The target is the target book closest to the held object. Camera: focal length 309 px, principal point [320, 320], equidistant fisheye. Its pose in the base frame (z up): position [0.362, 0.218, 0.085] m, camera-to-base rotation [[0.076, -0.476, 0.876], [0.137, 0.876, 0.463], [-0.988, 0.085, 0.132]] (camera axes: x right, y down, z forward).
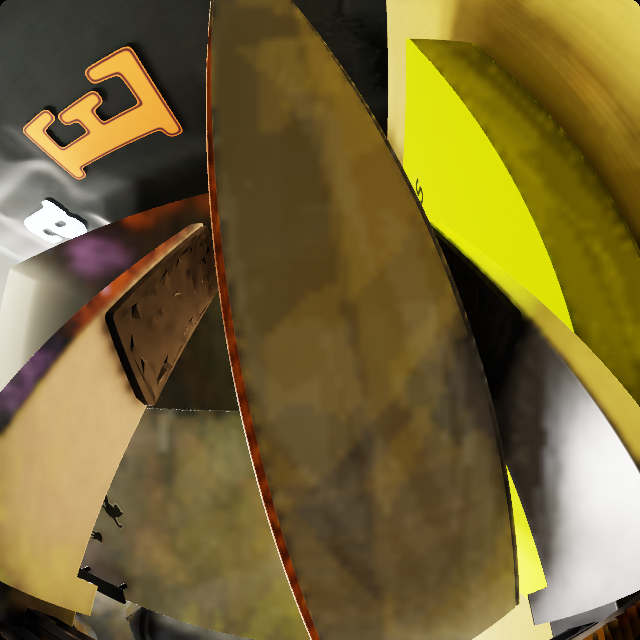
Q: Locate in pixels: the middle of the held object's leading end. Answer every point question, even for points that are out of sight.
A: [304, 264]
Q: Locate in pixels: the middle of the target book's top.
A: [445, 299]
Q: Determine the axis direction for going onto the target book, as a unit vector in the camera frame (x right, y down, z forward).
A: [0.99, -0.08, -0.13]
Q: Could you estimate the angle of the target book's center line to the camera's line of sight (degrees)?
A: 74°
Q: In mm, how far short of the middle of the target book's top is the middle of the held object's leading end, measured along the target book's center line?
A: 67.5 mm
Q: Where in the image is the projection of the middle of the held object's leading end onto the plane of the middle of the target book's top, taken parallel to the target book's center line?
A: [446, 252]
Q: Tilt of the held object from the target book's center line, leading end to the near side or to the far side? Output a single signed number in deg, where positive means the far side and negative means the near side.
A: 25
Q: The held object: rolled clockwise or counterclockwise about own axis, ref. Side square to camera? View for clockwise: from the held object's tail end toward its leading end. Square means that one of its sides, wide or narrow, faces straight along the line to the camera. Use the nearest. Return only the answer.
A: Counterclockwise
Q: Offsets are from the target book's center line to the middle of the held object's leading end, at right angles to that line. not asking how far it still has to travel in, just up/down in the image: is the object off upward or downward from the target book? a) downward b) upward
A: b
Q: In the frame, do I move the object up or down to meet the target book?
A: down
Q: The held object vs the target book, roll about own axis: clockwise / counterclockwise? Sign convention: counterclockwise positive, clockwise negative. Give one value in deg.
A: -7
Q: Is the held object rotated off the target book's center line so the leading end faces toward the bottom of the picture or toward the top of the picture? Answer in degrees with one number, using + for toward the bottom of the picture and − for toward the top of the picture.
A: -2
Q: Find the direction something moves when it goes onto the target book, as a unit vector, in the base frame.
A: [0.00, 0.00, -1.00]
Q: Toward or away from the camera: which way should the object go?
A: Away from the camera
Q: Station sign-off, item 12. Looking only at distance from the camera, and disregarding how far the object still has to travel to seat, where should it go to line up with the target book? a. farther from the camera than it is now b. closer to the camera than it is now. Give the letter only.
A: a
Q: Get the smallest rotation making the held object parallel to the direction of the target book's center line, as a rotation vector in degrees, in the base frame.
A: [-8, 24, 0]
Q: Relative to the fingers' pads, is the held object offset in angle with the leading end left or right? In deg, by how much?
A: Right, 70°
